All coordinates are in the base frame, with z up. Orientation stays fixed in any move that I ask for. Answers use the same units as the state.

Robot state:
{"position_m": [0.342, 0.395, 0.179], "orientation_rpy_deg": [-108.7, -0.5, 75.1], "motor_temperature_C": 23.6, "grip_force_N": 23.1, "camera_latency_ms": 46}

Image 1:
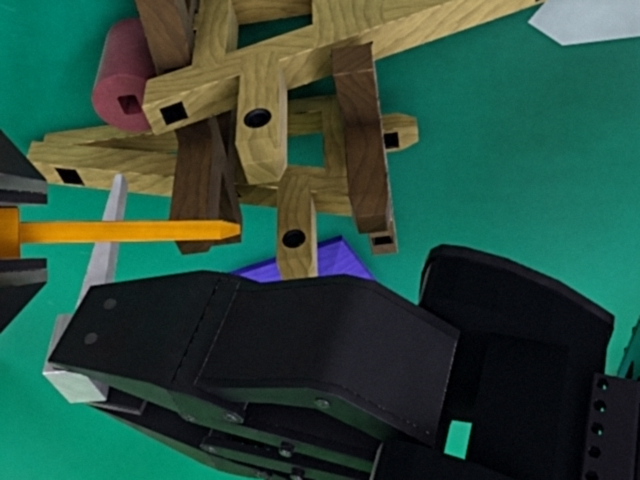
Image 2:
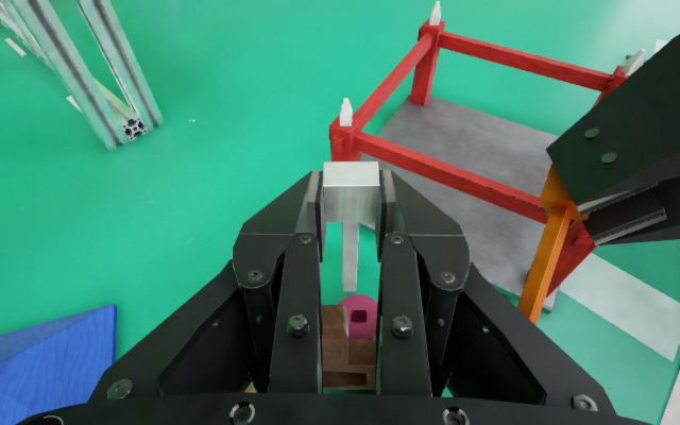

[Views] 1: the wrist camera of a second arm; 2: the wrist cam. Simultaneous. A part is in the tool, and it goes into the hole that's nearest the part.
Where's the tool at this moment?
[0.342, 0.395, 0.179]

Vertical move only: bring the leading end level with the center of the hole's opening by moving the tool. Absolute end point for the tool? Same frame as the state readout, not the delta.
[0.342, 0.395, 0.144]
